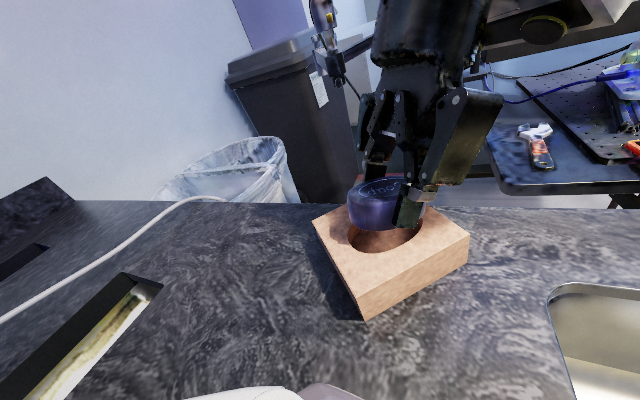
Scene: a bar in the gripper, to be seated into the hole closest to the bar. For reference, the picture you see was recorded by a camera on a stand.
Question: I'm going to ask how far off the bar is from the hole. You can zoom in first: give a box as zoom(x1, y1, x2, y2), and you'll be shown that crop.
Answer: zoom(280, 150, 450, 320)
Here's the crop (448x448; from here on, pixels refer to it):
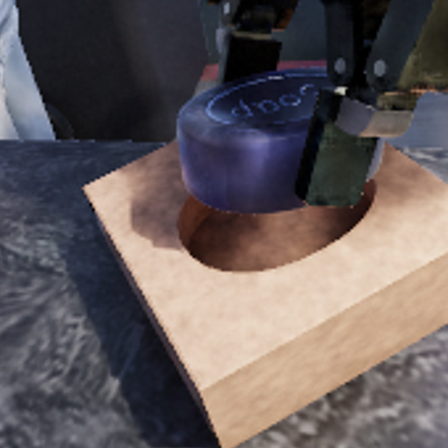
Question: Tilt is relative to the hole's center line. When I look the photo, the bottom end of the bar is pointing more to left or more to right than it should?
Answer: left
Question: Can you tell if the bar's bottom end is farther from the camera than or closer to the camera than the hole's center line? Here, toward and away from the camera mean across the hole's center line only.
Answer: farther
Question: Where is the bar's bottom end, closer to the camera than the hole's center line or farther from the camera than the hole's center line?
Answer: farther
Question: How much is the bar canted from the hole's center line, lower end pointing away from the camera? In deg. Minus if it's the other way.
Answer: -12
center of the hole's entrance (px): (273, 202)
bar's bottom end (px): (280, 169)
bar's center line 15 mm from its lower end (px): (280, 133)
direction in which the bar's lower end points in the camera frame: [0.14, 0.89, 0.44]
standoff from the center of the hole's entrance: 14 mm
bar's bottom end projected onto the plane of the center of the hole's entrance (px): (285, 195)
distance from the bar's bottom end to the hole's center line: 5 mm
